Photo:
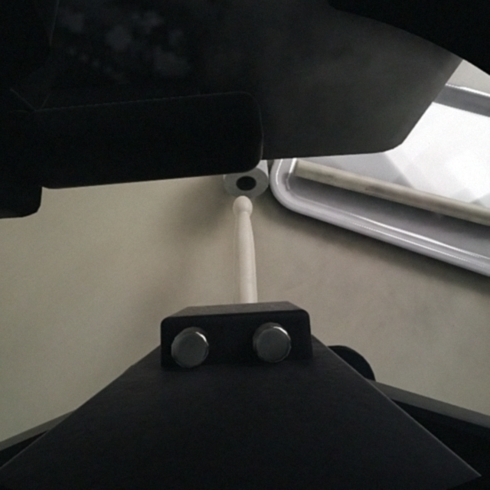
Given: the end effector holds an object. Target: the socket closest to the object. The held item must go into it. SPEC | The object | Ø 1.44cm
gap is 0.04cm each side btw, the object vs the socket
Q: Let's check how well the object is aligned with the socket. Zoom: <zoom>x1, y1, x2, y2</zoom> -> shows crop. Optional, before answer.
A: <zoom>200, 150, 300, 250</zoom>
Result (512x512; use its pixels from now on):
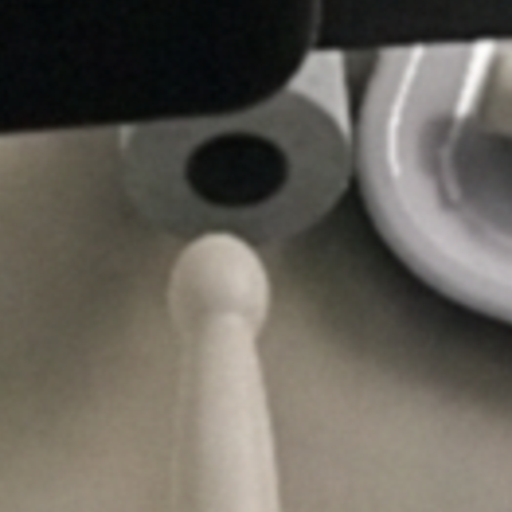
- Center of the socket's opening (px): (237, 171)
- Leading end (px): (216, 243)
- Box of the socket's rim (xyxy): [188, 134, 285, 205]
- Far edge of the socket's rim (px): (238, 205)
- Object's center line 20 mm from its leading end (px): (220, 351)
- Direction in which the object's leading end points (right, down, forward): [-0.03, -0.86, 0.50]
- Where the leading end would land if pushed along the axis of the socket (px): (214, 173)
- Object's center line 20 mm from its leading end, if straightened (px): (221, 351)

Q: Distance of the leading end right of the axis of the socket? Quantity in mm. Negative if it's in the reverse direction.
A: -3.6

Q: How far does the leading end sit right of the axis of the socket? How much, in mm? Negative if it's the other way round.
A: -3.6

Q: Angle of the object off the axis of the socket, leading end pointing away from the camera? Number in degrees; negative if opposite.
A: -0.3

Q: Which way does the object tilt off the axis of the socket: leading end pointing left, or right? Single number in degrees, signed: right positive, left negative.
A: 0.3

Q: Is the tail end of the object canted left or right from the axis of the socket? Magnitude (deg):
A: 0.3° left
